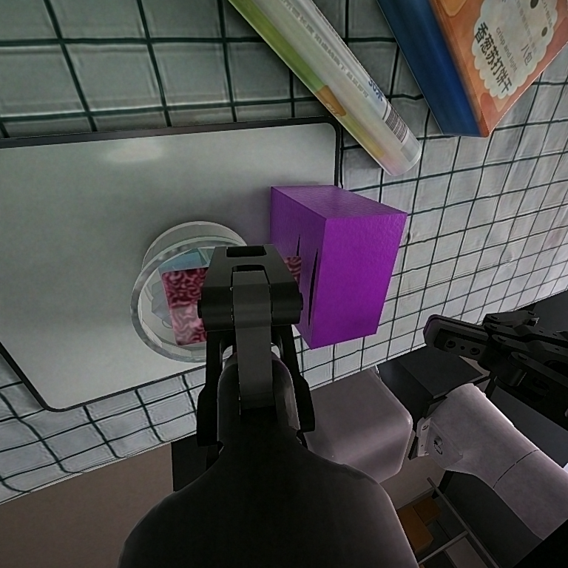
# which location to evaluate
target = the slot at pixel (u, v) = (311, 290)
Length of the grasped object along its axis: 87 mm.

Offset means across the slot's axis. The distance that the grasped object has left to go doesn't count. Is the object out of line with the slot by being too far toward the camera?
No
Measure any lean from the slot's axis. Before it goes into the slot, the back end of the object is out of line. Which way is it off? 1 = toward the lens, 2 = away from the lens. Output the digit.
2
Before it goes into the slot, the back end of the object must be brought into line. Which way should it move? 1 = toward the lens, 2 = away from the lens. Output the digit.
1
